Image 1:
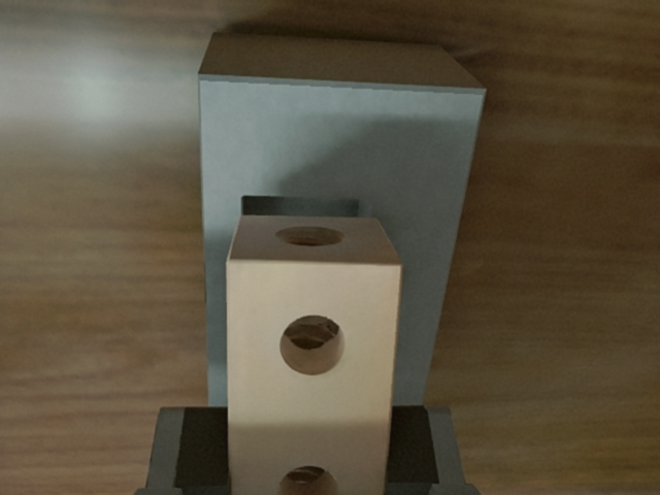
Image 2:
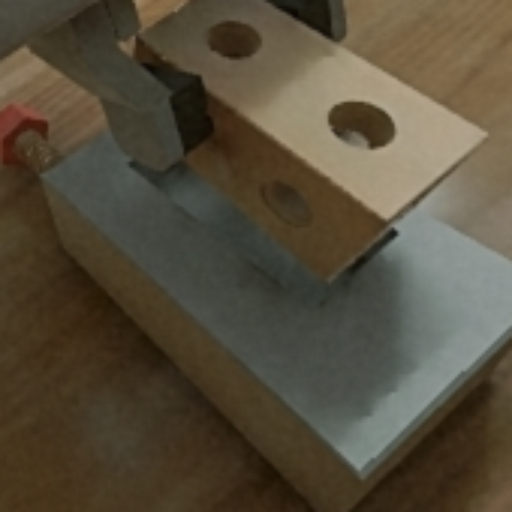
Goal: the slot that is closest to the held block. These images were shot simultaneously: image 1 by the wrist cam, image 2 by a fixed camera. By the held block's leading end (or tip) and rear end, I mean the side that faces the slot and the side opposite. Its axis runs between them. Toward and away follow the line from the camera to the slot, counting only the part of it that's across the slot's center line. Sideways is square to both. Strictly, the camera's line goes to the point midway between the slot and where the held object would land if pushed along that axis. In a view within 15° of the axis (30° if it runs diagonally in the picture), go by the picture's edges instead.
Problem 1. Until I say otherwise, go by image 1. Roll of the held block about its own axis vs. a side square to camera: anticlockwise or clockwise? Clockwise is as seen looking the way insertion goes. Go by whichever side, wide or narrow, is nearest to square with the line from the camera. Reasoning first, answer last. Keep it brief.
Across its leading end, its midline runs from (239, 346) to (369, 346)
Square to the camera, that would run from (239, 351) to (369, 340)
So it's rolled about 6° clockwise
Answer: clockwise

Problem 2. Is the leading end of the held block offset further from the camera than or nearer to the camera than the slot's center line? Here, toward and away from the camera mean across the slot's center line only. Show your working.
Image 1: leading end at (304, 346), slot at (300, 307)
Image 2: leading end at (255, 155), slot at (246, 194)
Let g be the gap along the axis, d the offset away from image 1's camera, and s the offset to the right in image 1
s ≈ 0.2 mm
In image 1 it looks 8.8 mm out along the axis: 0.59 g + 0.81 d = 8.8
In image 2 it looks 1.6 mm across the axis (right is positive): -0.85 d - 0.52 s = 1.6
Solving: g = 17.7 mm, d = -2.0 mm
Answer: nearer

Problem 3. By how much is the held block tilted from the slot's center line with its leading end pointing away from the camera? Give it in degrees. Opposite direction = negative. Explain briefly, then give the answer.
If it were straight, the held block would be seen about 40° from end-on
It's seen about 27° from end-on
Its rear end leans 40 - 27 = 13° nearer to the camera, so its leading end points further from the camera
Answer: 13

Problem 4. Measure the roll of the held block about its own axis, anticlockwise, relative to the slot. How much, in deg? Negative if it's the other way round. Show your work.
Across its leading end, its midline runs from (239, 346) to (369, 346)
Matched to the slot, that would run from (239, 345) to (369, 347)
So it's rolled about 1° anticlockwise
Answer: 1

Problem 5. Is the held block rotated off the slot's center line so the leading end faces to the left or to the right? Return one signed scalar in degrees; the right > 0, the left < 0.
0
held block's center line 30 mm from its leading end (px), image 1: (310, 421)
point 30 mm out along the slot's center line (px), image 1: (307, 391)
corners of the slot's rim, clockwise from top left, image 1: (240, 195), (373, 199), (349, 397), (240, 398)
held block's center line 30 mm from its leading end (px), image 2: (292, 79)
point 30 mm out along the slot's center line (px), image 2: (251, 118)
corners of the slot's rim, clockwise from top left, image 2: (125, 163), (198, 111), (401, 232), (312, 308)
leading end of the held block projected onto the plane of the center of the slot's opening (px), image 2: (252, 198)
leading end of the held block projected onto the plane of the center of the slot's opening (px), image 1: (301, 301)

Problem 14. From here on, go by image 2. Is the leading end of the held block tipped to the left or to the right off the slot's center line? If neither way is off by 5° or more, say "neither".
left

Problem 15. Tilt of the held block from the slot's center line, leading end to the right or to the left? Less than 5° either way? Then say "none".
left

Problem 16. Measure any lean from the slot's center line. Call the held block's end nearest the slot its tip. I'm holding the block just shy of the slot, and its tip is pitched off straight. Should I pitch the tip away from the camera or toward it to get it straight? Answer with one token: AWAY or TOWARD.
TOWARD
